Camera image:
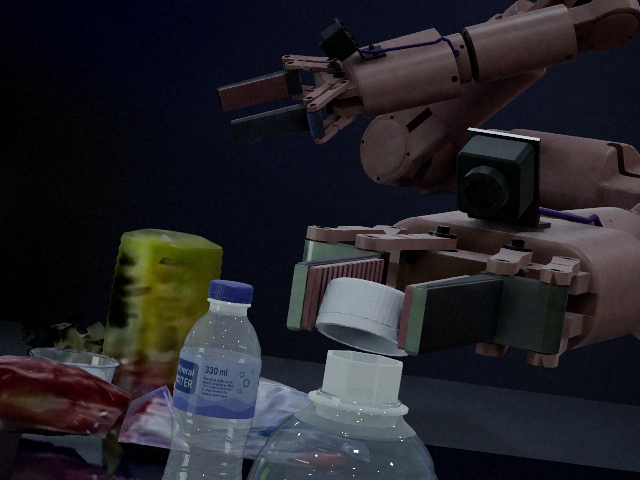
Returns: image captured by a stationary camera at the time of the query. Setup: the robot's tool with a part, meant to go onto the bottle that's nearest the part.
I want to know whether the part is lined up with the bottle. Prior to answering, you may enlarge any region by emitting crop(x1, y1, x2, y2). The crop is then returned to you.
crop(260, 240, 440, 420)
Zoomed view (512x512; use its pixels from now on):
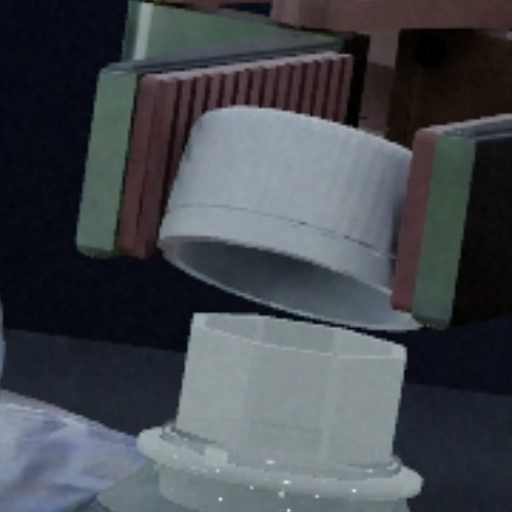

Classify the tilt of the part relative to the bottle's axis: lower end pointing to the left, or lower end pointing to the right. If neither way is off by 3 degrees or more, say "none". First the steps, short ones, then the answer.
Lower end at (291, 283)
10 mm back along its center line: (316, 196)
If it were straight, that would be at (305, 192)
The difference has a component of 11.5 px to the right
At about 9.27 px/mm, that's 11.5 / 9.27 = 1.2 mm
Its tail end leans asin(1.2 / 10) = 7° that way, so its lower end points to the left
So: left

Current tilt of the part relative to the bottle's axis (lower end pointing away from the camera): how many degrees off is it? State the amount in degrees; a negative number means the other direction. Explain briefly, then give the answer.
If it were straight, the part would be seen about 83° from end-on
It's seen about 102° from end-on
Its tail end leans 102 - 83 = 19° further from the camera, so its lower end points nearer to the camera
So: -19
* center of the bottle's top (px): (299, 336)
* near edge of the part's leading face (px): (301, 255)
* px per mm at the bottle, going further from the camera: 1.2
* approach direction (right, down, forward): [-0.15, 0.99, 0.07]
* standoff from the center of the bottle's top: 6.0 mm
